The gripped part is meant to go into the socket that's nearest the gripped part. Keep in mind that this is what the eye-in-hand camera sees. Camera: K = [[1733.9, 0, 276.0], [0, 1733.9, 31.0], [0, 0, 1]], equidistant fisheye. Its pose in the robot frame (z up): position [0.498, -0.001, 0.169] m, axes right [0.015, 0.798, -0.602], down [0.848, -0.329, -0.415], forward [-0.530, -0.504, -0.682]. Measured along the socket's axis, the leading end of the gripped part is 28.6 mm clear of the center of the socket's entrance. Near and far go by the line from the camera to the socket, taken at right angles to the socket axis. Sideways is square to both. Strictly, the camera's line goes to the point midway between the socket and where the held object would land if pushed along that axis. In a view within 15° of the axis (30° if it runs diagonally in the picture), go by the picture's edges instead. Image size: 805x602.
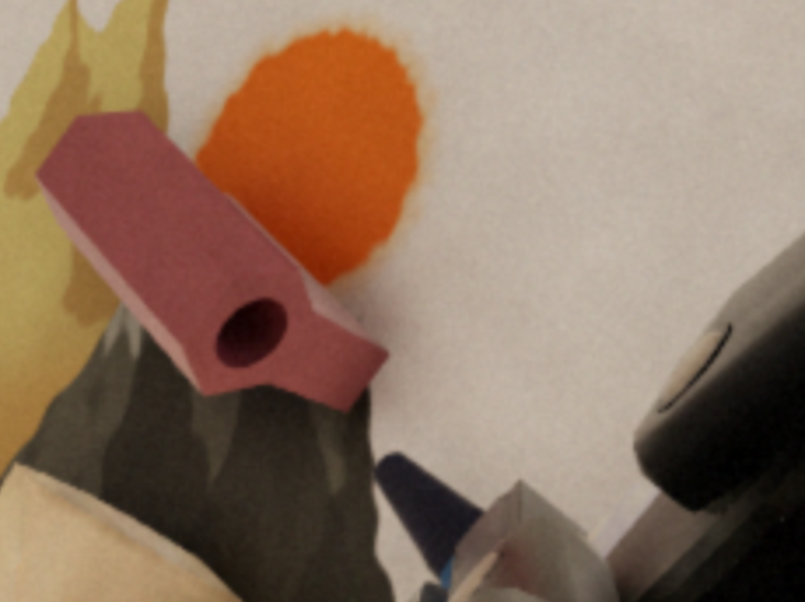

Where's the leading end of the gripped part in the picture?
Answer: (385, 464)
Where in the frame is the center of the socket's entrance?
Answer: (252, 333)
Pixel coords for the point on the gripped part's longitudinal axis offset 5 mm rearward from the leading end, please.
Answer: (419, 500)
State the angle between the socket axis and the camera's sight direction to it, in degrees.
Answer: 49°
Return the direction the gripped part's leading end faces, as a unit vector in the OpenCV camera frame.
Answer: [-0.56, -0.49, 0.67]
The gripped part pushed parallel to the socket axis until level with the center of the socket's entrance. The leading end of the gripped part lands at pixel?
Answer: (222, 291)
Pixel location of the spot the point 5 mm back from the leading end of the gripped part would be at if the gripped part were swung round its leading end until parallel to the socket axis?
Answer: (418, 498)
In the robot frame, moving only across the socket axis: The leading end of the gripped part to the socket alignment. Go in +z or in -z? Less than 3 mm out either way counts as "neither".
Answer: -z
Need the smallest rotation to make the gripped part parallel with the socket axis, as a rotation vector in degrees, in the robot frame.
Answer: [3, -4, 1]
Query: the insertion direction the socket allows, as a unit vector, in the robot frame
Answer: [-0.77, -0.64, 0.00]
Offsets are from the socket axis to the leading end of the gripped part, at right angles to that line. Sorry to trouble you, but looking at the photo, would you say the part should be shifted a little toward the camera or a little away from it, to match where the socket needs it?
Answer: away
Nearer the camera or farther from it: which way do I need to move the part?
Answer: Farther from it.
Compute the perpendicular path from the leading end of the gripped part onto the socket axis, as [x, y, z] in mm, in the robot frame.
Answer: [1.7, -2.1, -7.4]
